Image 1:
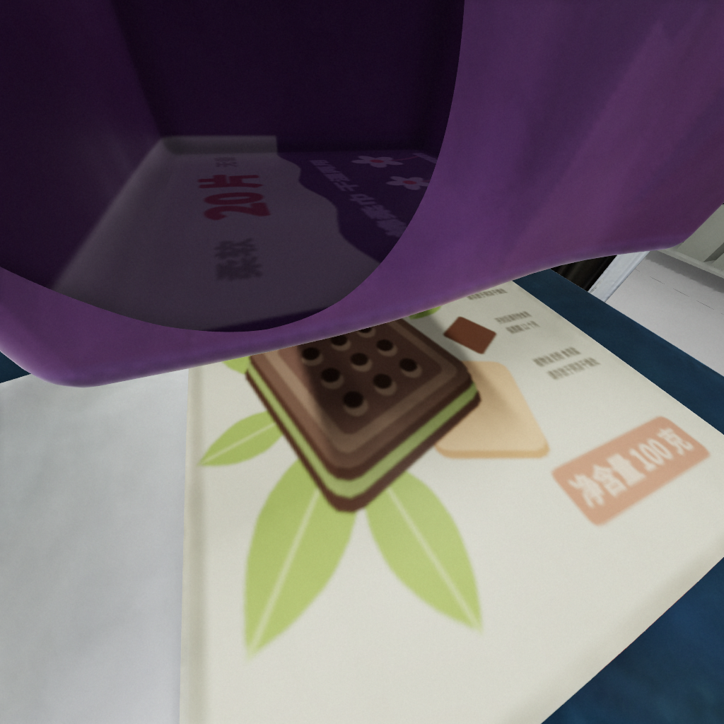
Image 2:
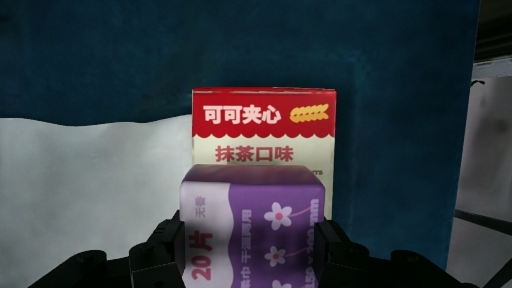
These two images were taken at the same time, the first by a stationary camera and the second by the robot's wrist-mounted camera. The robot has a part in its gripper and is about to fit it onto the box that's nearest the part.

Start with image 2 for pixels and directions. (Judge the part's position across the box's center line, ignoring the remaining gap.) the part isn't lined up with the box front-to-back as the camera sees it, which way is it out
back, away from the camera
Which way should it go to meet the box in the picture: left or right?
Right
